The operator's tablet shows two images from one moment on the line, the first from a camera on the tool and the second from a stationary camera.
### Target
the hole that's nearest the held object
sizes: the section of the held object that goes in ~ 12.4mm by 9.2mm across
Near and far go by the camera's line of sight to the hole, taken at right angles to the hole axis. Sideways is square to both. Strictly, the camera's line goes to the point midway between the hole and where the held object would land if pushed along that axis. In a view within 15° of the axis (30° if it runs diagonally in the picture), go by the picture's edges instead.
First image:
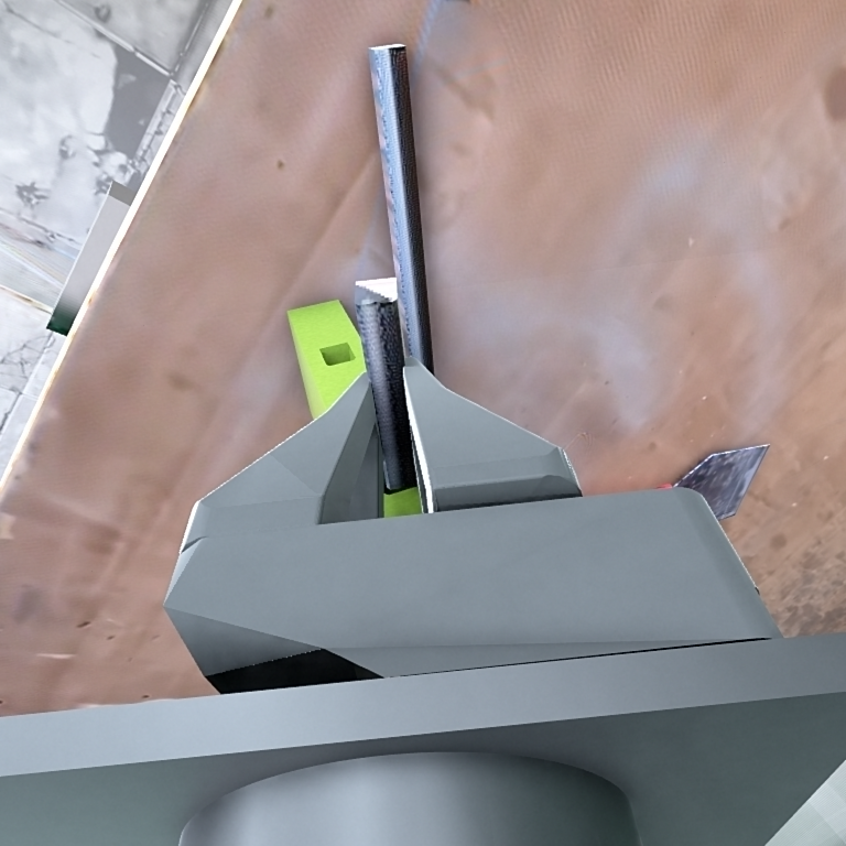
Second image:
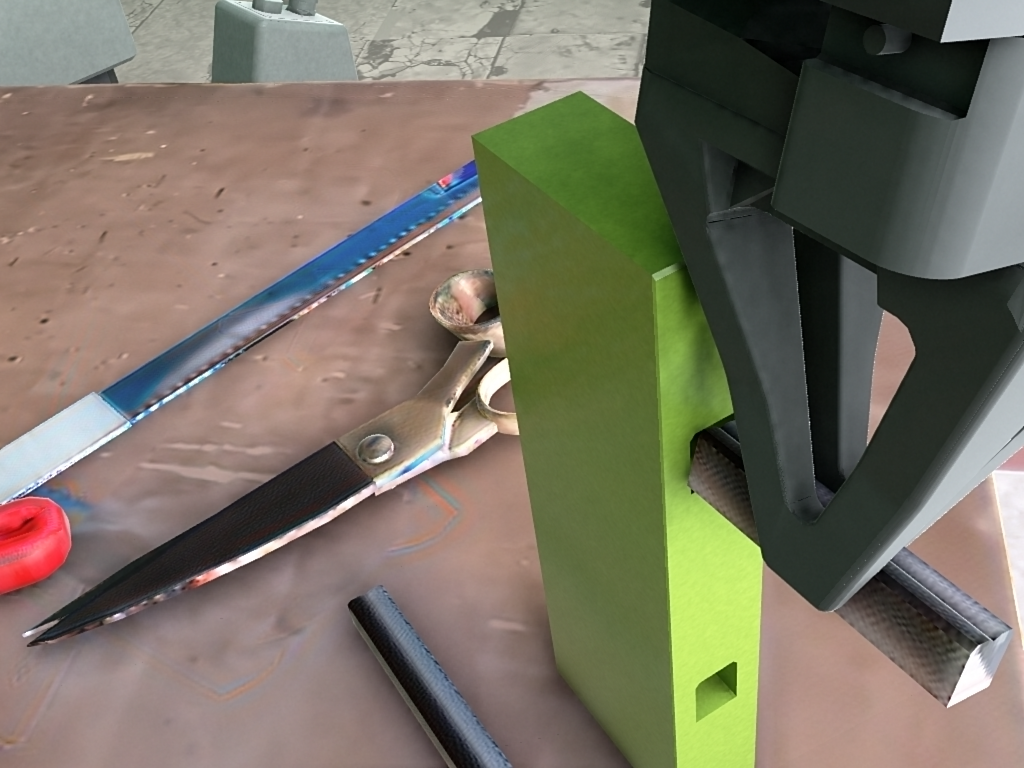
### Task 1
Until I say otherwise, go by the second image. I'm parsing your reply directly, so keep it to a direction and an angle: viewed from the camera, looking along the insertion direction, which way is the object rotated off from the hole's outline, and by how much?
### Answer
clockwise 16°

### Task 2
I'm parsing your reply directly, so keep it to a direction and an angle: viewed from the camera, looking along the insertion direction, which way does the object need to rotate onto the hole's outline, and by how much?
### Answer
counterclockwise 16°

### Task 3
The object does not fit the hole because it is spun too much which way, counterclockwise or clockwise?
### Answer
clockwise

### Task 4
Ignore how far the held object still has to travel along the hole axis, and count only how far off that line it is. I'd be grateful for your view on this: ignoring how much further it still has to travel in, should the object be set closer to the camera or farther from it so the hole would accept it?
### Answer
farther

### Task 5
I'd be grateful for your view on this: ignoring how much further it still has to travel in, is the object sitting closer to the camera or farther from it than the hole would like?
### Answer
closer

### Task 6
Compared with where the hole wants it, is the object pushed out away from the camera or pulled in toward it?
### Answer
Pulled in
